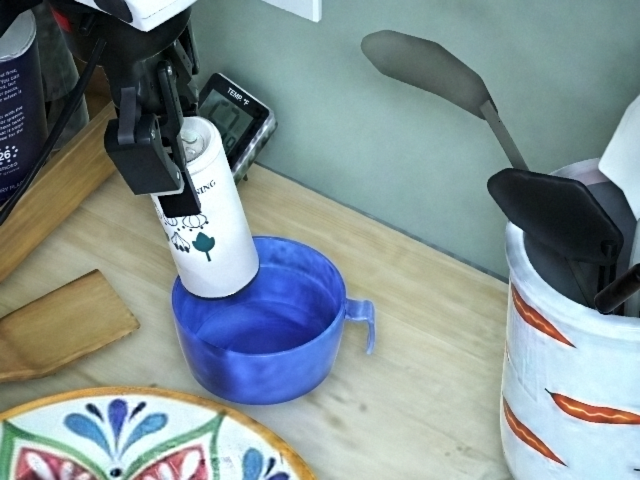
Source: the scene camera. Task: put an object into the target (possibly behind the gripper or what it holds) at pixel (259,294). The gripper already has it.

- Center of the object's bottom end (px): [220, 271]
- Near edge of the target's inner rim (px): [262, 354]
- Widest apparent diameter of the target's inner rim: 166 px
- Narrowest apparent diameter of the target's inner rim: 115 px
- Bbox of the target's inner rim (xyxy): [175, 238, 342, 353]
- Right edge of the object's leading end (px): [260, 264]
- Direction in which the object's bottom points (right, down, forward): [0.20, 0.69, 0.70]
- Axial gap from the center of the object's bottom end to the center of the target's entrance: 16 mm
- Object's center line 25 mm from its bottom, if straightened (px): [219, 241]
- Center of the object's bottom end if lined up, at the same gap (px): [258, 275]
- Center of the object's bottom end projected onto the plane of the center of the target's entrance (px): [221, 289]
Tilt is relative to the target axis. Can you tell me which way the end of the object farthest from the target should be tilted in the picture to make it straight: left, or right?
Right
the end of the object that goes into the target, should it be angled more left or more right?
left
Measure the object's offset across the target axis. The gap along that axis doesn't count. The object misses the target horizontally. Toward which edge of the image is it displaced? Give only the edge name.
left
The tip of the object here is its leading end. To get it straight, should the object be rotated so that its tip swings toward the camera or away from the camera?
Toward the camera
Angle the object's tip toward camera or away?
toward
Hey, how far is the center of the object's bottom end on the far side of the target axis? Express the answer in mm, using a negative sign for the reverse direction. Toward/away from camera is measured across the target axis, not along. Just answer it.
6
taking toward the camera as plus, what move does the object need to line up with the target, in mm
+6 mm
